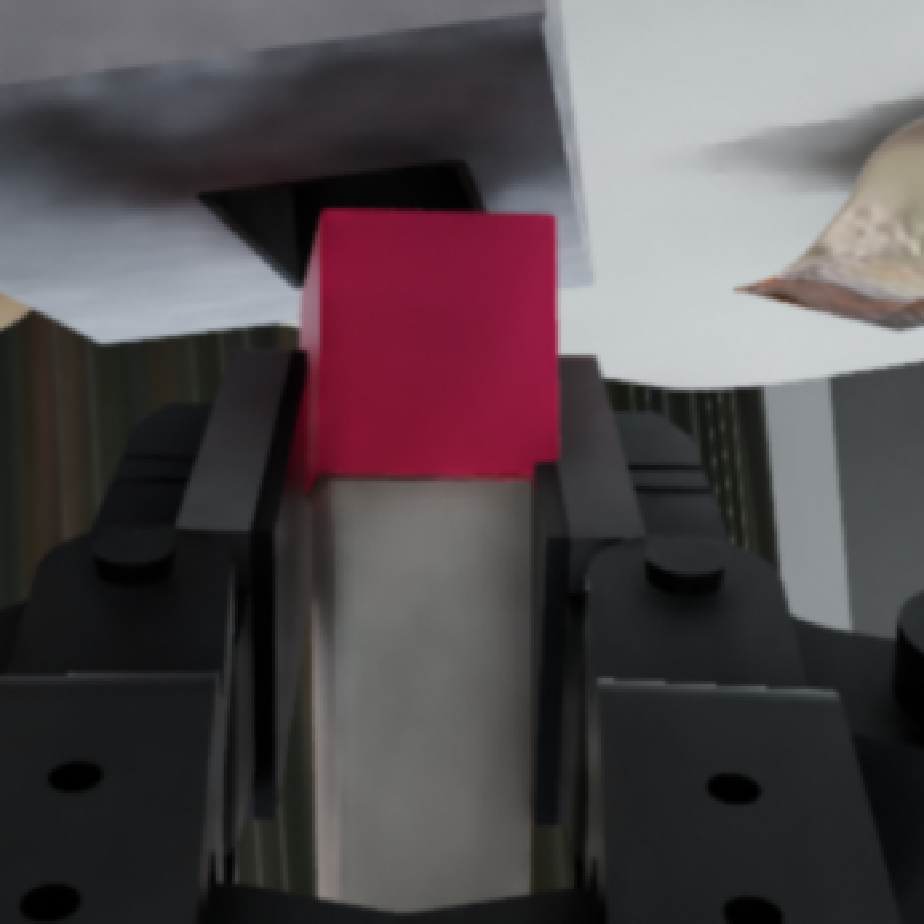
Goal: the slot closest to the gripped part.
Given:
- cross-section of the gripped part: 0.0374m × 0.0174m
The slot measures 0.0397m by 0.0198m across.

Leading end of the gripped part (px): (414, 261)
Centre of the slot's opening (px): (369, 233)
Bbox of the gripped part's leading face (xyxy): [299, 206, 558, 304]
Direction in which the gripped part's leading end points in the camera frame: [0.00, -0.98, 0.20]
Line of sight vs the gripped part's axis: 78.3°
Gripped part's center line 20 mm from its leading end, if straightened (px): (439, 503)
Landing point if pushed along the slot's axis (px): (408, 194)

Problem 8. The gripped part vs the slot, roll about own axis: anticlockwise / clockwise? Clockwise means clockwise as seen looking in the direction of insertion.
Clockwise

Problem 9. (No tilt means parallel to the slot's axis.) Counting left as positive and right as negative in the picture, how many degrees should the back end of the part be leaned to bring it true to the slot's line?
-5.8°

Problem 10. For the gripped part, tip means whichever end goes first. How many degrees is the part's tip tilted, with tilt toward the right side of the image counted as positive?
5.8°

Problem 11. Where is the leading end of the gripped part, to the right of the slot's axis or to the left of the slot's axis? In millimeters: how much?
Right, 4 mm

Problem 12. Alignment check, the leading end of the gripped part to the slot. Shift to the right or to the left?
Left

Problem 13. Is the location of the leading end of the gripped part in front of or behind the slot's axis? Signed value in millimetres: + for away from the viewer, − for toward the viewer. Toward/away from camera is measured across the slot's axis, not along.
-13

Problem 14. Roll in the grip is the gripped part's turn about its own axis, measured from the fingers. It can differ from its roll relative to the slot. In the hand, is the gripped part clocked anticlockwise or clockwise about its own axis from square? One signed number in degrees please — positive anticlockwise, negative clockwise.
-5.7

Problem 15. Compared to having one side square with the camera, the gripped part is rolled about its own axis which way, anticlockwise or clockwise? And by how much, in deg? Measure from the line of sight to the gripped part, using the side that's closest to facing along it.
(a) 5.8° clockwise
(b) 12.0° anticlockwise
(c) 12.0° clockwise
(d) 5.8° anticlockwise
a
